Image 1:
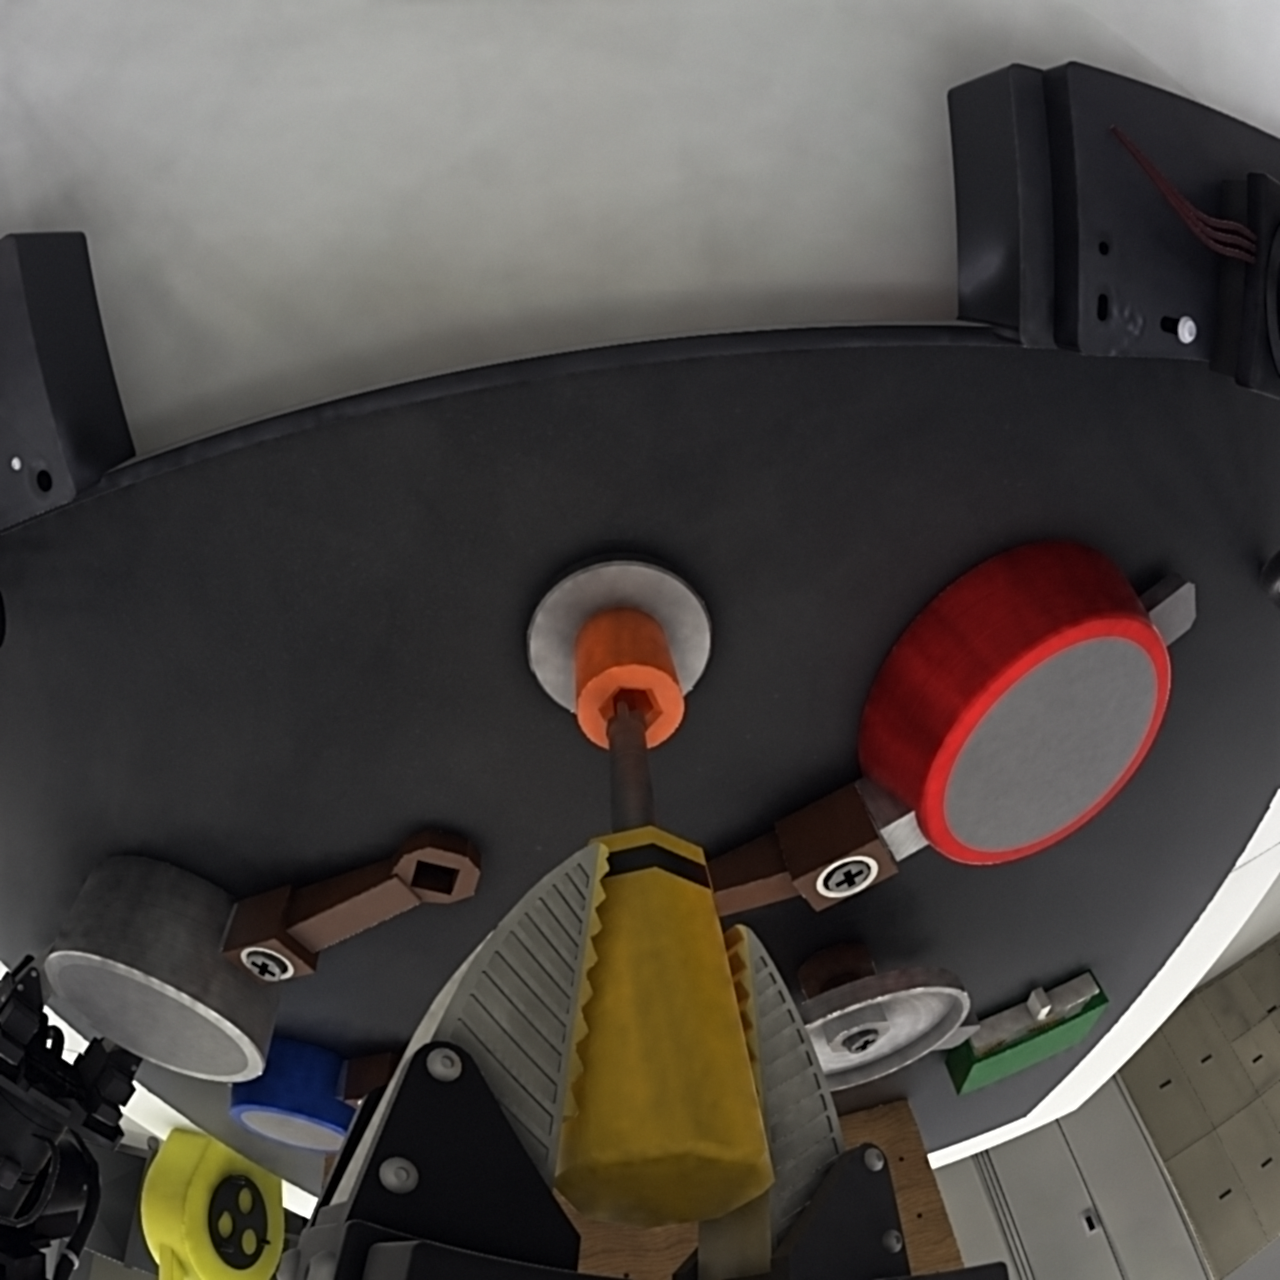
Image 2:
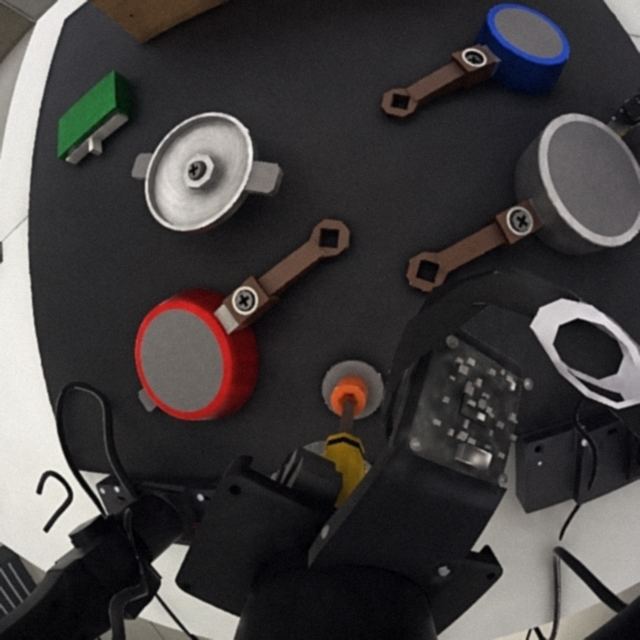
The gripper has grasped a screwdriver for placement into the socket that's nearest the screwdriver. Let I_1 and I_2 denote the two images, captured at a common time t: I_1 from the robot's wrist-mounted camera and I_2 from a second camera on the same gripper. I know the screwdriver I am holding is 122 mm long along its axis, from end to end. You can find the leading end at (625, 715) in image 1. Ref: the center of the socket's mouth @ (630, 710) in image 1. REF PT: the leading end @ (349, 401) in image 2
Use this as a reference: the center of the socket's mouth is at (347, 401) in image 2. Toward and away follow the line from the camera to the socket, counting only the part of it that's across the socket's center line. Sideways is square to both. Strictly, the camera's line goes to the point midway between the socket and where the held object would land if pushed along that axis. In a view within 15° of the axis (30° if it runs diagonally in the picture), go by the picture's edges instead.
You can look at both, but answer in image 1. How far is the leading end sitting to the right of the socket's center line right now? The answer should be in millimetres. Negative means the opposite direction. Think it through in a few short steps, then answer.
Leading end at (625, 715), socket at (630, 710)
Gap along the axis ≈ 1.9 mm
Pushed straight in, it lands at (624, 711)
Its miss has a component of 5.9 px to the left
Scale that way ≈ 3.87 px/mm
Offset = 5.9 / 3.87 = 1.5 mm
Answer: -1.5
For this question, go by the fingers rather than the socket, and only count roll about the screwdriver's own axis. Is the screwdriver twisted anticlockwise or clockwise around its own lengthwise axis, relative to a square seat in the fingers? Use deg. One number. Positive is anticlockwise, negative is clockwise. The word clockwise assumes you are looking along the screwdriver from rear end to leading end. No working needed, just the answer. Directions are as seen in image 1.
1
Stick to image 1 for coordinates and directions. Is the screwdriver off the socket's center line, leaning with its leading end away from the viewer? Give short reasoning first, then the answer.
If it were straight, the screwdriver would be seen about 37° from end-on
It's seen about 27° from end-on
Its rear end leans 37 - 27 = 10° toward the viewer, so its leading end points away from the viewer
Answer: Yes
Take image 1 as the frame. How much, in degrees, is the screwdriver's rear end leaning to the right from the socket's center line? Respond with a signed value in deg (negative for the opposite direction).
-2
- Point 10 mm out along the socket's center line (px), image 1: (634, 734)
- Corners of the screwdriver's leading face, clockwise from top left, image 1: (620, 697), (645, 710), (630, 733), (605, 720)
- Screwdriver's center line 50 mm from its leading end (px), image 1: (634, 832)
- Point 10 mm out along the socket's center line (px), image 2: (346, 405)
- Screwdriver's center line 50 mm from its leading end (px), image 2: (345, 436)
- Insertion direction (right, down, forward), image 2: [0.21, -0.06, 0.98]
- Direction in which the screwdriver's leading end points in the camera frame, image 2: [0.14, -0.23, 0.96]
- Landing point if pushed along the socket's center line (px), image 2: (349, 401)
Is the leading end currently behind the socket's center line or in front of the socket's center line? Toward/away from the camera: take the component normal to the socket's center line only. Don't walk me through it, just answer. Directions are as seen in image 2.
In front
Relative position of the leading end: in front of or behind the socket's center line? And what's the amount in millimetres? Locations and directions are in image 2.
In front, 0.7 mm
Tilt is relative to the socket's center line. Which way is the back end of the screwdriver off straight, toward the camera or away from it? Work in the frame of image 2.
Away from the camera, by 8°.
